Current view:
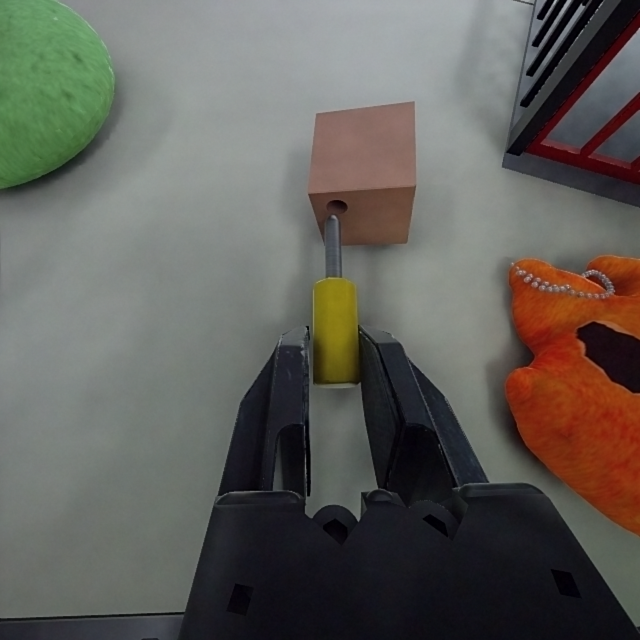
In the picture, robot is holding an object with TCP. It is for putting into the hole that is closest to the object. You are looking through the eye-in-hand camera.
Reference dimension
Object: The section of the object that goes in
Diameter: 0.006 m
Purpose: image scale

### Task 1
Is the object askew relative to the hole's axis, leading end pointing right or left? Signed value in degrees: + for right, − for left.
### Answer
-5
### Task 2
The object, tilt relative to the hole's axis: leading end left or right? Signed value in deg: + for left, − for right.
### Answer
+5
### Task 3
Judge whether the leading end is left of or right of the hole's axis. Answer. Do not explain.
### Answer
Left
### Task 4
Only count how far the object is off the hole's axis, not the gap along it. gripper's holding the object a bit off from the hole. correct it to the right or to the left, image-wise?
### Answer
to the right
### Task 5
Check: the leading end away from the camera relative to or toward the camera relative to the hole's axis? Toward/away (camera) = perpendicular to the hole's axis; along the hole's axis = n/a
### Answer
Away
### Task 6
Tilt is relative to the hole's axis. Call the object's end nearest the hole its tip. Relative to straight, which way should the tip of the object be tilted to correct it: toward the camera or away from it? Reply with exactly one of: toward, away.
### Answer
toward
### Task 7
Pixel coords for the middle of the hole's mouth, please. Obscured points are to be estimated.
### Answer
[336, 207]
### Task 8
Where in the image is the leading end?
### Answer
[332, 217]
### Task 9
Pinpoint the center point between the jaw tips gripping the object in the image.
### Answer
[332, 331]
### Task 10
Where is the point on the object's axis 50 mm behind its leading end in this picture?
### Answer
[335, 348]
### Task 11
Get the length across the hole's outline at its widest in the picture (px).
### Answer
22 px
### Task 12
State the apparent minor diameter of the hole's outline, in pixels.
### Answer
14 px
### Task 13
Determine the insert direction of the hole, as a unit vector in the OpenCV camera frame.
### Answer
[0.08, -0.95, 0.30]
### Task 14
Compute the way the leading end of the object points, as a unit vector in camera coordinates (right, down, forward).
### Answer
[0.00, -0.95, 0.32]
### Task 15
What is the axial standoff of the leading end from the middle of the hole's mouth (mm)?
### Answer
2.5 mm
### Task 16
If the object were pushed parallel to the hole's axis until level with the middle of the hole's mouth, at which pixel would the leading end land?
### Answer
[332, 212]
